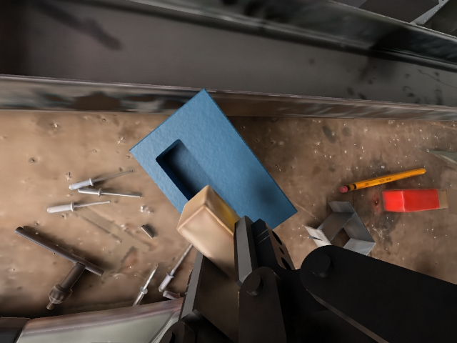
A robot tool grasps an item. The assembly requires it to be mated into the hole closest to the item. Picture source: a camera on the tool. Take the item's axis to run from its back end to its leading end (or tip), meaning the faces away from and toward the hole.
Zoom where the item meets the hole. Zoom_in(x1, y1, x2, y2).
zoom_in(80, 100, 320, 340)
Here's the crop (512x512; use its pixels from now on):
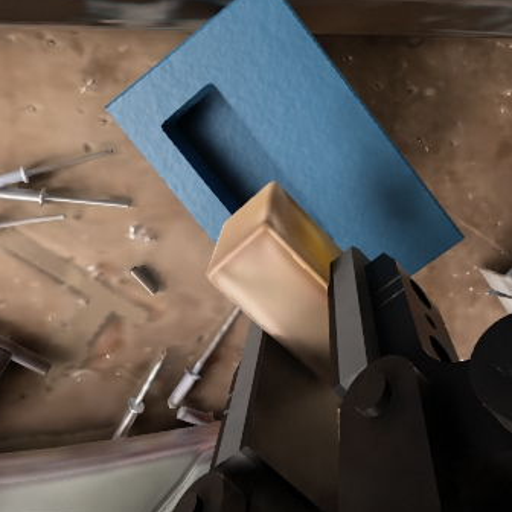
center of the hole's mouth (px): [250, 185]
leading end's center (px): [329, 282]
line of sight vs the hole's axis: 15.5 degrees
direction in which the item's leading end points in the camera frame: [-0.02, -0.34, 0.94]
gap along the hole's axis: 27.8 mm
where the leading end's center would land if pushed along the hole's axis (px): [330, 245]
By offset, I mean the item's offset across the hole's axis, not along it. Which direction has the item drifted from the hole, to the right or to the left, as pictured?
It has drifted to the right.
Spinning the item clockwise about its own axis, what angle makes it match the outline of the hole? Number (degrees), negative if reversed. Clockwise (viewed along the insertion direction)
2.5
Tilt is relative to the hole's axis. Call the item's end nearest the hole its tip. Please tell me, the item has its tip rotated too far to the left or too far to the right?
Too far to the left.
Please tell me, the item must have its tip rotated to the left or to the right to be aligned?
To the right.
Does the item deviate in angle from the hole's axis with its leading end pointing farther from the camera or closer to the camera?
closer
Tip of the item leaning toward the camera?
Yes
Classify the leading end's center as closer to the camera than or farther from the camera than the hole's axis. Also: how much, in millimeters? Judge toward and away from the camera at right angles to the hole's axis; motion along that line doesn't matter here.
farther, 9.4 mm
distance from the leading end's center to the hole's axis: 30.2 mm
